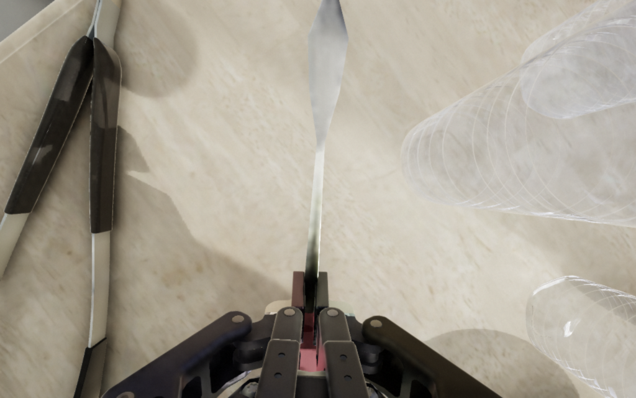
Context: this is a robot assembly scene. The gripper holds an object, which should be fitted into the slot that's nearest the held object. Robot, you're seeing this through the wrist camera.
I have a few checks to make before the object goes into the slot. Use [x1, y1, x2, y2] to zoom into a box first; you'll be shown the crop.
[260, 260, 360, 360]
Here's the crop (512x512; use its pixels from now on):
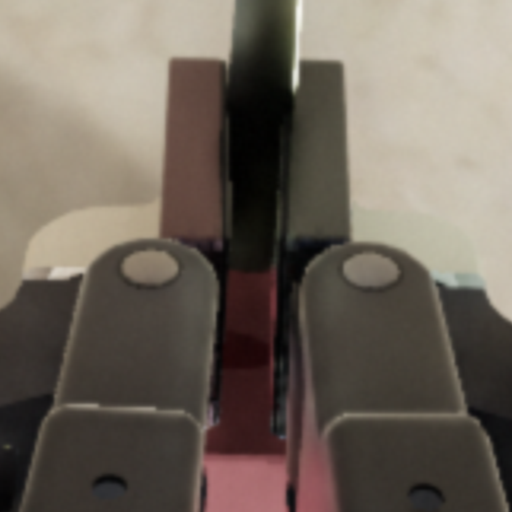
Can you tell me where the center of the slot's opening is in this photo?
(223, 348)
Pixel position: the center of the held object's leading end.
(249, 270)
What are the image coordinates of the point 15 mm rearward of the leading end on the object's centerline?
(257, 144)
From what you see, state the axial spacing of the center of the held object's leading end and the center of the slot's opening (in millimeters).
9
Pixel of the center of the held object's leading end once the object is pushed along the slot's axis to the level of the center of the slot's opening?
(243, 339)
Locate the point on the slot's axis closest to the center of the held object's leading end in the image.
(228, 278)
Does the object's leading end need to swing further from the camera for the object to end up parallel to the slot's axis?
Yes
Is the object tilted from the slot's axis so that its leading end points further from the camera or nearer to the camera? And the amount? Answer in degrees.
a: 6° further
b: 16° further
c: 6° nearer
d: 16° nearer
c
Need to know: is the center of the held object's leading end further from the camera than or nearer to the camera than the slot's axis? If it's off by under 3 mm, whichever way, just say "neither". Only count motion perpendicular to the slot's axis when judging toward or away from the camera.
neither
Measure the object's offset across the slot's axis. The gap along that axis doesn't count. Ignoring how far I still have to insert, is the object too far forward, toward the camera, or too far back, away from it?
It's too far back.
